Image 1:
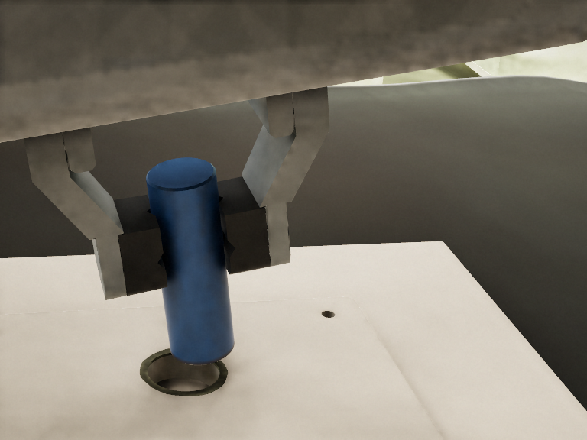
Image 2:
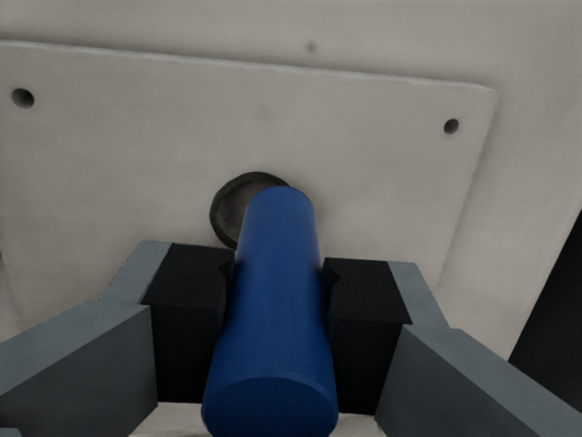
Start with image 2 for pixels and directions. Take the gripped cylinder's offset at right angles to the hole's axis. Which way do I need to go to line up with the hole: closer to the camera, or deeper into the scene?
Deeper into the scene.
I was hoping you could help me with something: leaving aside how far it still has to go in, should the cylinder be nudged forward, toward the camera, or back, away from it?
back
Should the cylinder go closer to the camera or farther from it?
Farther
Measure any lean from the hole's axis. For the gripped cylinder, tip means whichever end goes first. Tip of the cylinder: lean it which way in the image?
Left
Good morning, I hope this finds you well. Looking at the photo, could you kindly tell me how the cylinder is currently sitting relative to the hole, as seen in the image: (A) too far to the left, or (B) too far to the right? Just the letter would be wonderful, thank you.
B
